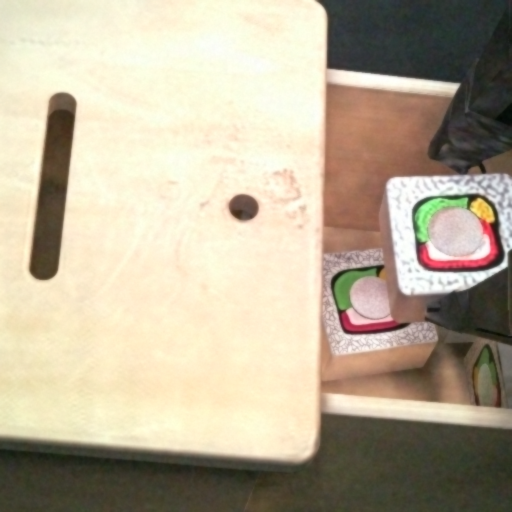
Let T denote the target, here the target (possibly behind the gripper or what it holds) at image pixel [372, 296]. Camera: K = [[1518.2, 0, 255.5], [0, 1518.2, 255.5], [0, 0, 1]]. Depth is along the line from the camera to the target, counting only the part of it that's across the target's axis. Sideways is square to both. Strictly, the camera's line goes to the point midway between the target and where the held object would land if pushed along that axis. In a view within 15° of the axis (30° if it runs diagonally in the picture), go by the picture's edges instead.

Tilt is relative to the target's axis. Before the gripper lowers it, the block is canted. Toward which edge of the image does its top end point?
Left
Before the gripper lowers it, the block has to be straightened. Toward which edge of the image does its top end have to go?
Right
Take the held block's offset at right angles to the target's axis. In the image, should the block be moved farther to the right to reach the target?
No
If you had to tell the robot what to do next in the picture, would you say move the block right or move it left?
I'd say move it left.
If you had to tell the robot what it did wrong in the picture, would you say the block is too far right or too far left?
I'd say it's too far right.
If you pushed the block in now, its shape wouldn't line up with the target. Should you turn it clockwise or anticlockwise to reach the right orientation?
Turn it anticlockwise.
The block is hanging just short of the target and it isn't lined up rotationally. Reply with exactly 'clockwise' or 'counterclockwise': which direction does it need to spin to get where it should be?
counterclockwise
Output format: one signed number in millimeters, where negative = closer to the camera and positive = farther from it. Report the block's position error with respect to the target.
-6.3
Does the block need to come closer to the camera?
No.
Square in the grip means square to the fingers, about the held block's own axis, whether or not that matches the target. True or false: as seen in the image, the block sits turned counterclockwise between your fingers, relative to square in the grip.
True
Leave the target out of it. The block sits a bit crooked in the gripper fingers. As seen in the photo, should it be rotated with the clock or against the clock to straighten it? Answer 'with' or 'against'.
with
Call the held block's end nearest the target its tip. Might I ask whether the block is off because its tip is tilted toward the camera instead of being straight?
No
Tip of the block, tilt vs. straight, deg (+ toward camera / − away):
-6°
